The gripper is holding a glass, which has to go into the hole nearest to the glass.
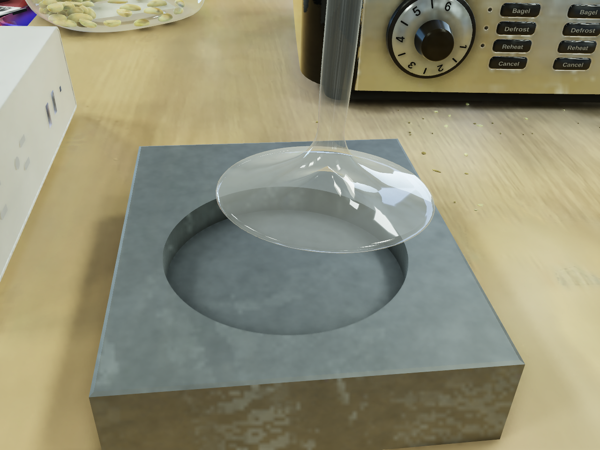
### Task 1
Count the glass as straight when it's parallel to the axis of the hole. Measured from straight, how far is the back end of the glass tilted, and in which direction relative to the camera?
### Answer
4°, away from the camera
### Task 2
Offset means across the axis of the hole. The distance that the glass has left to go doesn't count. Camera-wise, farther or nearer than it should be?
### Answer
Farther
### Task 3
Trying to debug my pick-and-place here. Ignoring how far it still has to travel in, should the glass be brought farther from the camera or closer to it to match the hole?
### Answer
Closer
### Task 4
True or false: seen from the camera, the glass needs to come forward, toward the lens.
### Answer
True
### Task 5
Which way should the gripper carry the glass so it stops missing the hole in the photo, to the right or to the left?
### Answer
It should carry it to the left.
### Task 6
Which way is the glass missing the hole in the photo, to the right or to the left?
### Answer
It's missing it to the right.
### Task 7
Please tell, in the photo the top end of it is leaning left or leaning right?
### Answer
right
